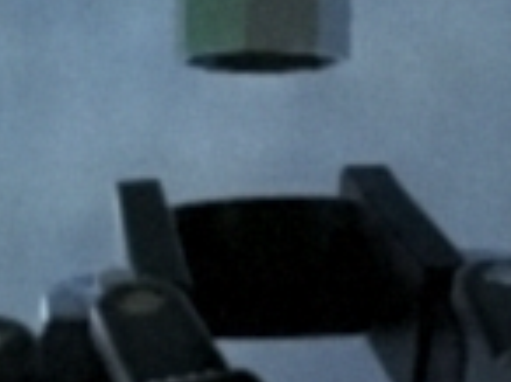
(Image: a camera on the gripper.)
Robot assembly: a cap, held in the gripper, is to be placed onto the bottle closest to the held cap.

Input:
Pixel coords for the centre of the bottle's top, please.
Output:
(259, 62)
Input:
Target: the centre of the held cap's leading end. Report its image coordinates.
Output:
(260, 204)
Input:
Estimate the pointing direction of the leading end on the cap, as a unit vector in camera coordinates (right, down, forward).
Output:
[-0.03, -0.99, 0.13]
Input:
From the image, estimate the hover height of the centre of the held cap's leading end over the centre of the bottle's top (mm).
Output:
20.6
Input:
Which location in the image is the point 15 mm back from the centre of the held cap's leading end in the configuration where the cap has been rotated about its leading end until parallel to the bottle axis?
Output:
(259, 303)
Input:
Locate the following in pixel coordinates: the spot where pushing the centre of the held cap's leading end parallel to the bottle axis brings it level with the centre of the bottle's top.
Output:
(261, 70)
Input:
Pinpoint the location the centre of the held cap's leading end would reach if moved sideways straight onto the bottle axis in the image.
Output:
(258, 203)
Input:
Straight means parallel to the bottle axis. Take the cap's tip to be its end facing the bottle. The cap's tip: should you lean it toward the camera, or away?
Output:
toward
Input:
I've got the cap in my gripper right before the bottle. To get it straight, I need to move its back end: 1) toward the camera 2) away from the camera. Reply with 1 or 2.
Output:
2
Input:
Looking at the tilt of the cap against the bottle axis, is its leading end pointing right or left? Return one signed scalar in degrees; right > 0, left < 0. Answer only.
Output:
-4
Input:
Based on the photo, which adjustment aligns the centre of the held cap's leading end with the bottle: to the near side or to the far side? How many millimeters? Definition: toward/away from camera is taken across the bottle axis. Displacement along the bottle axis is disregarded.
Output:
Can't tell exactly from this view: probably between 20.0 mm to the near side and 5.0 mm to the near side. I'd look again from closer, or from another side.
